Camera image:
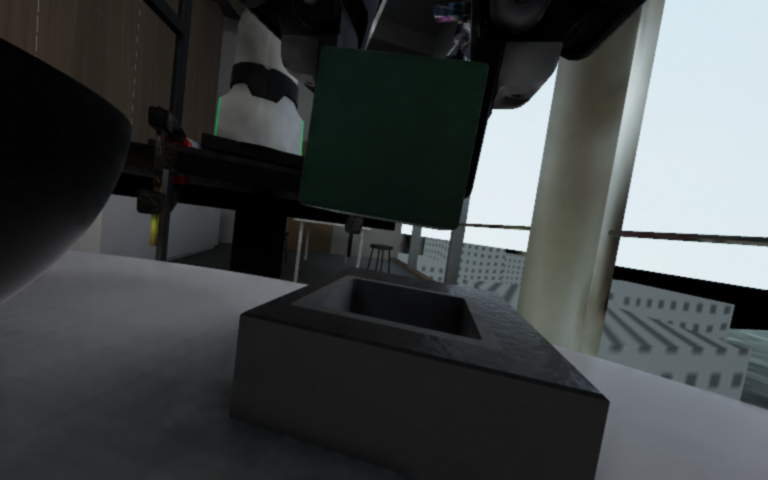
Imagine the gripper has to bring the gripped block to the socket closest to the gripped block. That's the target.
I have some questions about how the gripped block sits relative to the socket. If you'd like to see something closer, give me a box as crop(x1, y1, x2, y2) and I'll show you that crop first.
crop(70, 20, 530, 480)
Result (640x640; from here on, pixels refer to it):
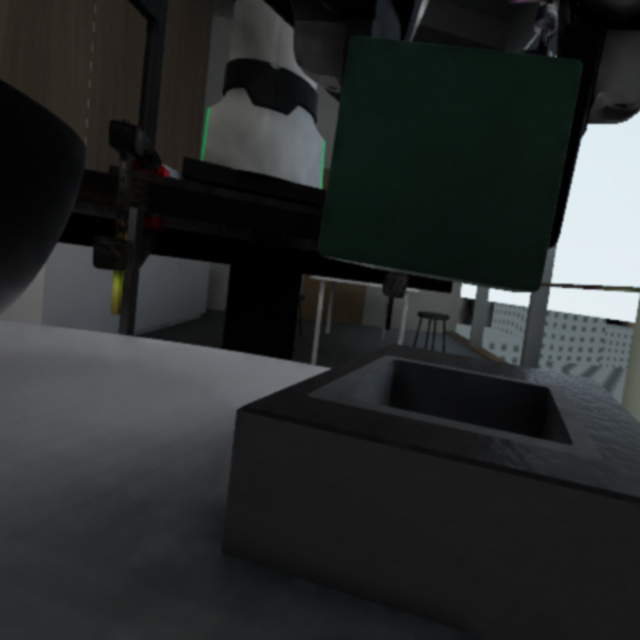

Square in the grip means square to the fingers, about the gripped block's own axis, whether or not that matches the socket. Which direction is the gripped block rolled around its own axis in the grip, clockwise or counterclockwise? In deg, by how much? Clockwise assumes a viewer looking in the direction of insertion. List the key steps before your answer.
Across its leading end, its midline runs from (347, 262) to (526, 293)
Square in the fingers, that would run from (351, 263) to (526, 293)
So it's rolled about 6° counterclockwise
So: counterclockwise, 6°

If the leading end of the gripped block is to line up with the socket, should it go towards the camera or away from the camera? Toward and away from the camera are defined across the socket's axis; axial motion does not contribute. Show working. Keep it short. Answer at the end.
Leading end at (434, 277), socket at (459, 390)
Gap along the axis ≈ 24.0 mm
Pushed straight in, it lands at (418, 392)
Its miss has a component of 8.2 px towards the camera
Scale that way ≈ 1.38 px/mm
Offset = 8.2 / 1.38 = 5.9 mm
So: away

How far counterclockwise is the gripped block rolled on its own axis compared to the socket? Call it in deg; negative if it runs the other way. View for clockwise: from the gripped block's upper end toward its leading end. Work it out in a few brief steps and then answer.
Across its leading end, its midline runs from (347, 262) to (526, 293)
Matched to the socket, that would run from (351, 263) to (526, 293)
So it's rolled about 5° counterclockwise
So: 5

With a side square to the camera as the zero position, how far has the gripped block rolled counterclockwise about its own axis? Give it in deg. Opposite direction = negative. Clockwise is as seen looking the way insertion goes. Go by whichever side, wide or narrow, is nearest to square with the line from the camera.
-7

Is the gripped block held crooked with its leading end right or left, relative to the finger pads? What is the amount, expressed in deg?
0°

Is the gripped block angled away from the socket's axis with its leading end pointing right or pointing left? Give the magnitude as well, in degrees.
left, 2°

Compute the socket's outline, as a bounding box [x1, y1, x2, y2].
[332, 359, 574, 446]

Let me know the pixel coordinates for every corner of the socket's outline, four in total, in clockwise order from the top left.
(332, 394), (394, 359), (548, 387), (574, 446)

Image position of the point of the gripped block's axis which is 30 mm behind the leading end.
(460, 128)

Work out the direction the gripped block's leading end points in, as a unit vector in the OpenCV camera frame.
[-0.17, 0.98, 0.06]

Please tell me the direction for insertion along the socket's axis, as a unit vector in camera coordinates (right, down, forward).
[-0.14, 0.99, 0.06]

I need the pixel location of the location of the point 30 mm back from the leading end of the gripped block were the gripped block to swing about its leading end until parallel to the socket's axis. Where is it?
(455, 127)

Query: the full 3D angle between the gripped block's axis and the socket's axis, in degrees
2°

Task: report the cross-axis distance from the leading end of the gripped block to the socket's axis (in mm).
10.5 mm
